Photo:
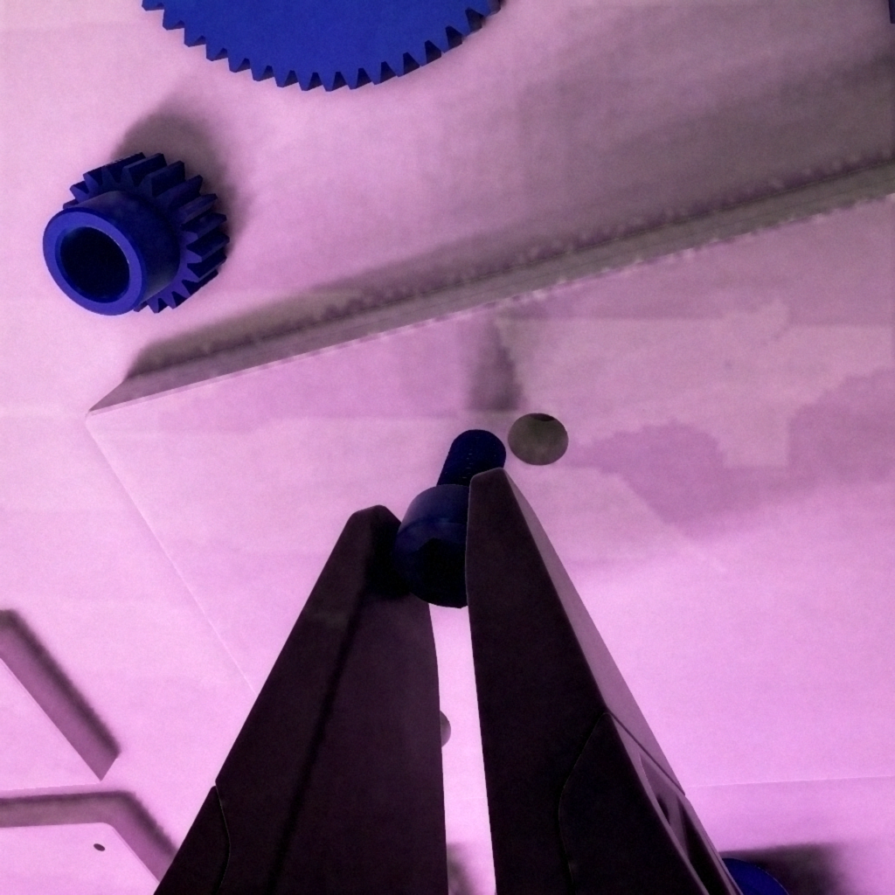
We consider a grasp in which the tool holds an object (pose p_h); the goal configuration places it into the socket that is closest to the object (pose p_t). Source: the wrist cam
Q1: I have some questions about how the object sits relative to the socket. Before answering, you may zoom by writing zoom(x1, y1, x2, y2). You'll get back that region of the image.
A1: zoom(320, 340, 600, 620)
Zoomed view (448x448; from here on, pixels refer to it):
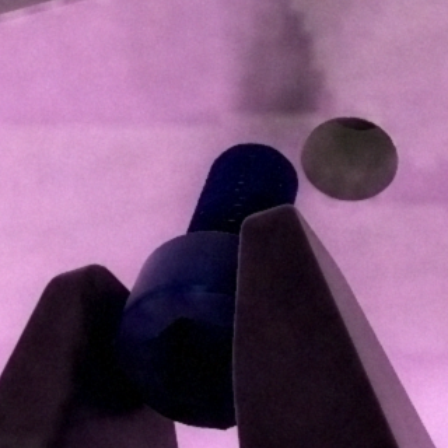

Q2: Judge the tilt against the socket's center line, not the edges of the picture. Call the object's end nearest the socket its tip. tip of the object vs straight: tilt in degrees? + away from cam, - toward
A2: +4.2°

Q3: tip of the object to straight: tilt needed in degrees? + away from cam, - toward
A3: -4.2°
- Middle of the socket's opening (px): (349, 160)
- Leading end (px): (254, 180)
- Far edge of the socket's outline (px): (339, 199)
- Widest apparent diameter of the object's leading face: 90 px
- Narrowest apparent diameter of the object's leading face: 78 px
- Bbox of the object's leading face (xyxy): [210, 140, 298, 220]
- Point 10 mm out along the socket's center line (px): (339, 217)
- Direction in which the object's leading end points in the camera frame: [0.19, -0.45, 0.87]
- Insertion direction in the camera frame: [0.18, -0.51, 0.84]
